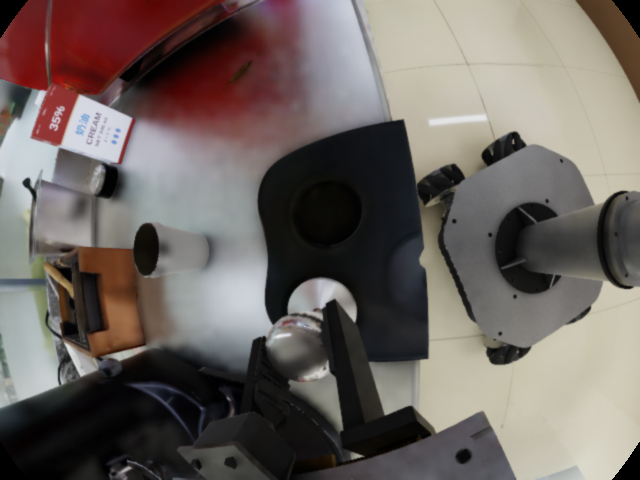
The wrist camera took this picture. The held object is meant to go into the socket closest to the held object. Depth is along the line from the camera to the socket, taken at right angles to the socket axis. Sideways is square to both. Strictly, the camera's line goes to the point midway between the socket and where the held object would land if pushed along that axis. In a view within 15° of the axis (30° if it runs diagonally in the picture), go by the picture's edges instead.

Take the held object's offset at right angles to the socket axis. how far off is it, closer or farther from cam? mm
closer, 10.4 mm
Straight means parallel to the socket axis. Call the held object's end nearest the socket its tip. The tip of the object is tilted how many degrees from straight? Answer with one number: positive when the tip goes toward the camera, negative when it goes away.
-5°
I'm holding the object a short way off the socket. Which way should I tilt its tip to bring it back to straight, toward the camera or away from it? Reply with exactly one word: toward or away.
toward
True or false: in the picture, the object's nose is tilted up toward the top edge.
True
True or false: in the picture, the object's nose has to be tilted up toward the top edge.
False
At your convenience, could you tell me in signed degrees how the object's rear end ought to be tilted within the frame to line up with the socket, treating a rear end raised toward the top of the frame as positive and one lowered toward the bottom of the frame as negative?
+10°
